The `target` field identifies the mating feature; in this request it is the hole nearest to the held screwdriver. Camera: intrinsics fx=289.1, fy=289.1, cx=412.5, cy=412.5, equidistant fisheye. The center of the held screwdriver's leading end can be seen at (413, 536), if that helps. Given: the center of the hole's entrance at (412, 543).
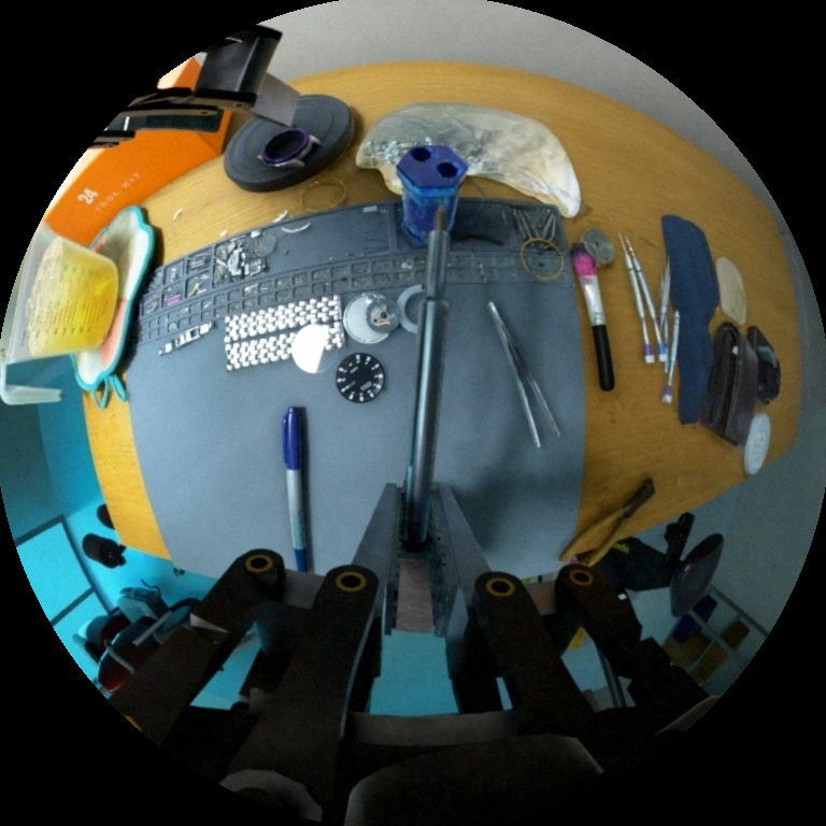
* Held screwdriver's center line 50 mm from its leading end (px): (424, 423)
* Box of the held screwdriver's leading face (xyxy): [400, 529, 425, 544]
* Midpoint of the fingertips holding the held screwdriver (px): (415, 513)
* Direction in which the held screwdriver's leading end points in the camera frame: [-0.08, 0.98, 0.18]
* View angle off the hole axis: 56°
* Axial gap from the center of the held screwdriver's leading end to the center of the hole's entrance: 2 mm
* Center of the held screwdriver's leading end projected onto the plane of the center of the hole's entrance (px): (412, 541)
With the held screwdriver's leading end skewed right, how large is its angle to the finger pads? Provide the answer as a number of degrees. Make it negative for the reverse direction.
0
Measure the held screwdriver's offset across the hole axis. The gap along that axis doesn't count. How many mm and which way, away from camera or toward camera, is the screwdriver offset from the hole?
2 mm away from the camera.
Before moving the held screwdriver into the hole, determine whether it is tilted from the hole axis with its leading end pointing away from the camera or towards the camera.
Away
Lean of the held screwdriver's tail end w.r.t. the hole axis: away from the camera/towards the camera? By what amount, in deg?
Towards, 2°
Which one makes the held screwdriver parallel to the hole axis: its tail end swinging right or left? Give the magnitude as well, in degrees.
0°
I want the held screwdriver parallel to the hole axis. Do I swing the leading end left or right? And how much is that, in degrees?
0°
